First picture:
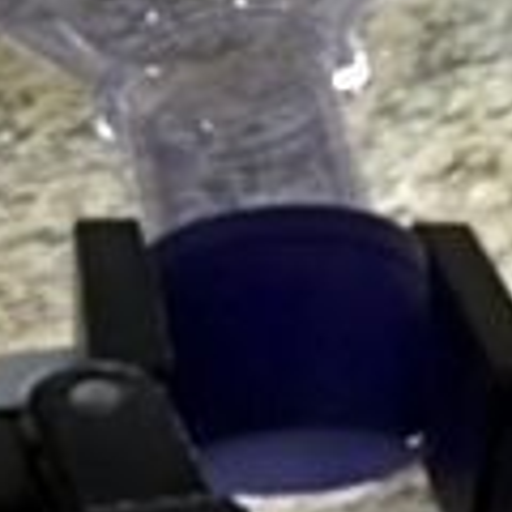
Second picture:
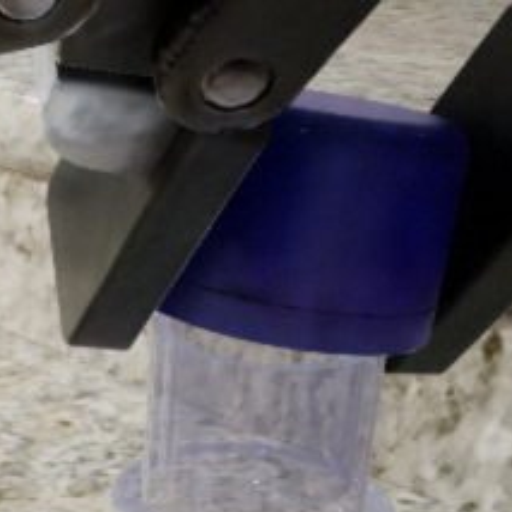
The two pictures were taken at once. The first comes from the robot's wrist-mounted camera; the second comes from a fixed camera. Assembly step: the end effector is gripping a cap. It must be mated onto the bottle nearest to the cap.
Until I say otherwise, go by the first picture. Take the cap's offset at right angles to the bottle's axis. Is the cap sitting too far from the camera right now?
No
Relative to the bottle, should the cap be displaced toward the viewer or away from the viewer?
Away from the viewer
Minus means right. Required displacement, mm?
0.9 mm
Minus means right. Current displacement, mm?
-0.9 mm
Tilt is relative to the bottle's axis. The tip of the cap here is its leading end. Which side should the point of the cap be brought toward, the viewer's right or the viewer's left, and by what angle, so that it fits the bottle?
The viewer's left, 8°
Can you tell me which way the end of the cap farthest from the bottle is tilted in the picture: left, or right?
Left
